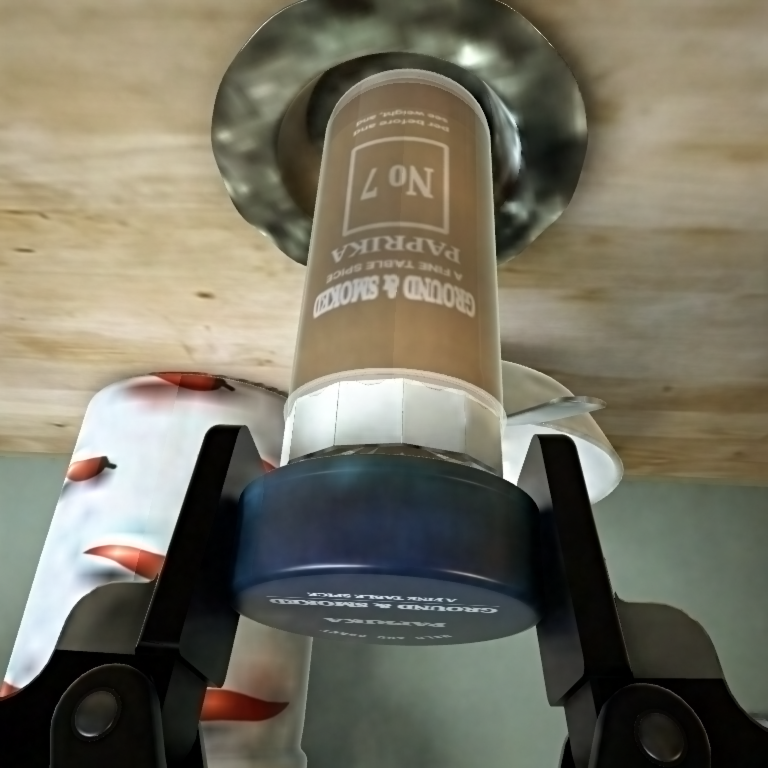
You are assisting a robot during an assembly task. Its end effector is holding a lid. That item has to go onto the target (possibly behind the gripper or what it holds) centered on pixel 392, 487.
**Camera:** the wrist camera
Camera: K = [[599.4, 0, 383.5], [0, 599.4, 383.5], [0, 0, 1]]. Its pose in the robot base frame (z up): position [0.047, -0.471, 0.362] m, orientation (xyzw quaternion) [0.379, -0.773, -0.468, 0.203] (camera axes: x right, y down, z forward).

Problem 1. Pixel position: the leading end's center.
[388, 520]
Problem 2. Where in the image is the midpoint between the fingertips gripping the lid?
[391, 442]
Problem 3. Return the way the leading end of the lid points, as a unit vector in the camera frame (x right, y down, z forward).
[0.05, -0.83, 0.55]
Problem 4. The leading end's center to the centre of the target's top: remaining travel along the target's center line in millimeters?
10 mm
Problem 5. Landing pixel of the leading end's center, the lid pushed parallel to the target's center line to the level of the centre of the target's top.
[390, 464]
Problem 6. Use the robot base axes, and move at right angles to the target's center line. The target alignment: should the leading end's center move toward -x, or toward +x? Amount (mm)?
-x, 10 mm
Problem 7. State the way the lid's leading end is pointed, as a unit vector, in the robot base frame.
[-0.07, 0.05, -1.00]
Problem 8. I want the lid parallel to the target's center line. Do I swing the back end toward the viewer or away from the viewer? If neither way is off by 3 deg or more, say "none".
Away
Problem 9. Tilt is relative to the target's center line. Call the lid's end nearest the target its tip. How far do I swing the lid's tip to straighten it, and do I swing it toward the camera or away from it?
4.7°, toward the camera
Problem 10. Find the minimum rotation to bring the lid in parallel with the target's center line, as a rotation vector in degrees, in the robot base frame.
[-3, -4, 0]
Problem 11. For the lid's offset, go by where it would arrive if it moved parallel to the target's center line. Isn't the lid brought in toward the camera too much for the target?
Yes
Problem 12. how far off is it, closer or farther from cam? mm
closer, 13 mm
